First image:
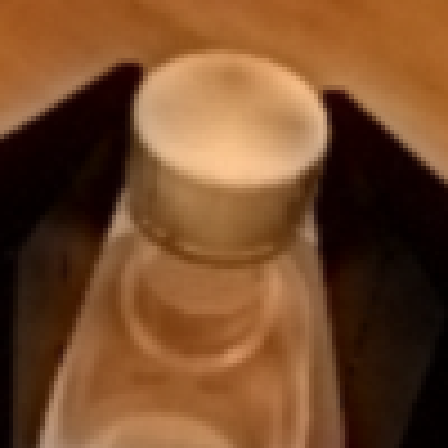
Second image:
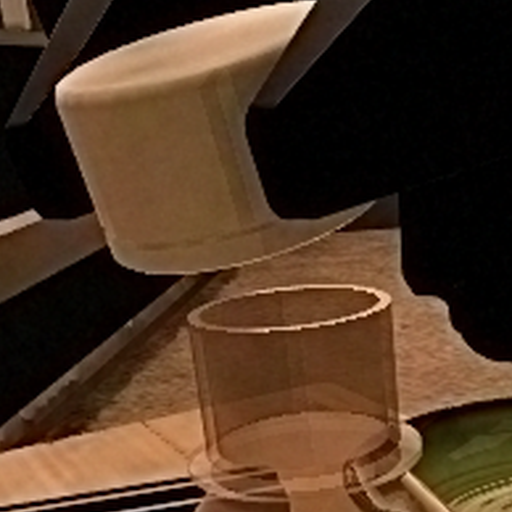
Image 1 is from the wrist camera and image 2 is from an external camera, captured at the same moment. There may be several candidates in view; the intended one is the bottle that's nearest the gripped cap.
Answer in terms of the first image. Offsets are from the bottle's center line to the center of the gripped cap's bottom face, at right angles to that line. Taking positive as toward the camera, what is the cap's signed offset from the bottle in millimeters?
-4.6 mm
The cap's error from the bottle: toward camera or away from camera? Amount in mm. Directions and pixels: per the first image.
Away from camera, 4.6 mm.
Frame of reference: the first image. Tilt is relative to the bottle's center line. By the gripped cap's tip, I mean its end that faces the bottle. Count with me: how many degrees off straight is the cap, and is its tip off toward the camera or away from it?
14 degrees, toward the camera.
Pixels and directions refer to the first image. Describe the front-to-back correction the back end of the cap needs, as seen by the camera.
Leaning toward the camera
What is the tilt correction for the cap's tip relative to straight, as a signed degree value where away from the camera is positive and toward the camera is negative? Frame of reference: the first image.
+14°
